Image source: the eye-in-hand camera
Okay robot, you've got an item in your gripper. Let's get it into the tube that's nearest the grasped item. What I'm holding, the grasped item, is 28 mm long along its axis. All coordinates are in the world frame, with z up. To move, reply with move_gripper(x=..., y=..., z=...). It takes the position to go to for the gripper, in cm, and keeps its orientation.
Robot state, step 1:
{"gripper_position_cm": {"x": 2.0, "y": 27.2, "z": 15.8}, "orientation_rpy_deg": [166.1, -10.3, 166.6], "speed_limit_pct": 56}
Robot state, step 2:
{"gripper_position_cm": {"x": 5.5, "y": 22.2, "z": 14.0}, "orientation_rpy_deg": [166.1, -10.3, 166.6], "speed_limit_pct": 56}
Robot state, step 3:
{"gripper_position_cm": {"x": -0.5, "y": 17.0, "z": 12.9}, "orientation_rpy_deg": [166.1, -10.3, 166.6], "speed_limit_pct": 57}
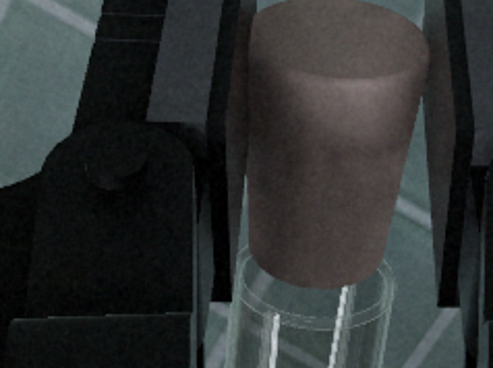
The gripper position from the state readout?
{"x": -0.5, "y": 17.0, "z": 12.9}
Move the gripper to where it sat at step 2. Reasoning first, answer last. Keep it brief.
Now at {"x": -0.5, "y": 17.0, "z": 12.9}
Move by {"x": 6.0, "y": 5.2, "z": 1.1}
x: -0.5 + 6.0 = 5.5
y: 17.0 + 5.2 = 22.2
z: 12.9 + 1.1 = 14.0
So: move_gripper(x=5.5, y=22.2, z=14.0)
